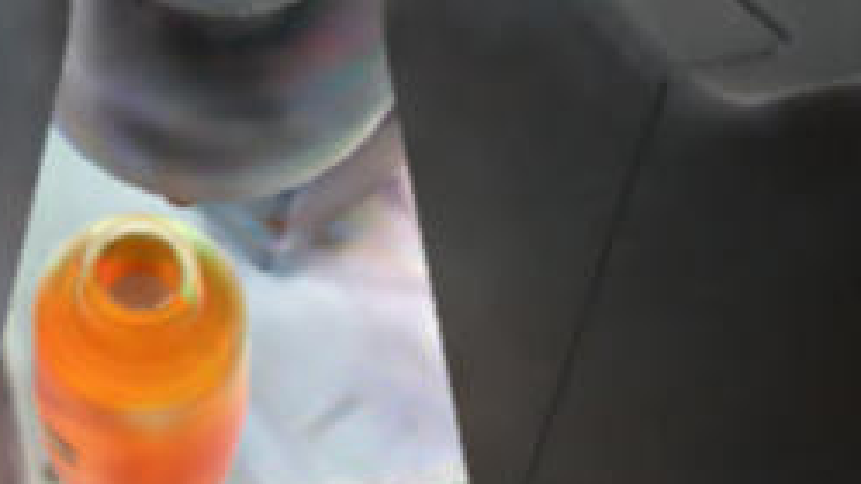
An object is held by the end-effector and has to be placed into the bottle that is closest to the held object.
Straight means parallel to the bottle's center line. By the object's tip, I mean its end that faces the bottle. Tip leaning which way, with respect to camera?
Away from the camera.
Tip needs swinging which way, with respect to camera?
Toward the camera.
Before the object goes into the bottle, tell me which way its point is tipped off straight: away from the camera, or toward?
Away
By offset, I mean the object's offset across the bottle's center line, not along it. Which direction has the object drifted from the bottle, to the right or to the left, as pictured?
It has drifted to the right.
